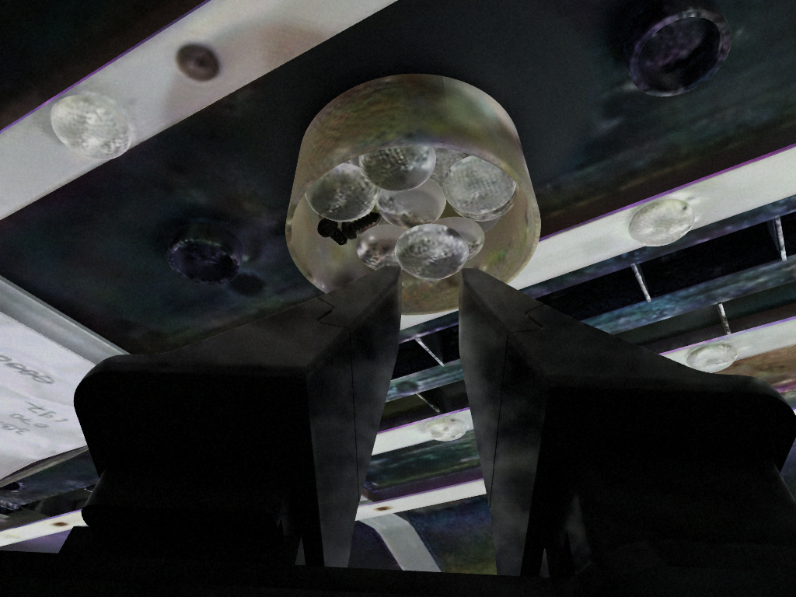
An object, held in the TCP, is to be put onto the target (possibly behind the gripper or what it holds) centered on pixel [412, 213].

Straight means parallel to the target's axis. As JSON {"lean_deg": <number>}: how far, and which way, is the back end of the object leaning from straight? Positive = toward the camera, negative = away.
{"lean_deg": 2}
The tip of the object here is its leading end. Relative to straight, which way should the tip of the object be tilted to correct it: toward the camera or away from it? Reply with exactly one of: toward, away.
toward
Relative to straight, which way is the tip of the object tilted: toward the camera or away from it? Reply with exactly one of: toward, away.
away
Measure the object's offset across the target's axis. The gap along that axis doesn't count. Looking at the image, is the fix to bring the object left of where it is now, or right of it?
The fix is to bring it left.
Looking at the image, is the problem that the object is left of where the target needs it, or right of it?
It's right of it.
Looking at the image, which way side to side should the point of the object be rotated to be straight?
Left
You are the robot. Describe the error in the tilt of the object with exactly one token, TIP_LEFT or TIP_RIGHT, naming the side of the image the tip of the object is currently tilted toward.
TIP_RIGHT
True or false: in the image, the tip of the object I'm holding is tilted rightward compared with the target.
True
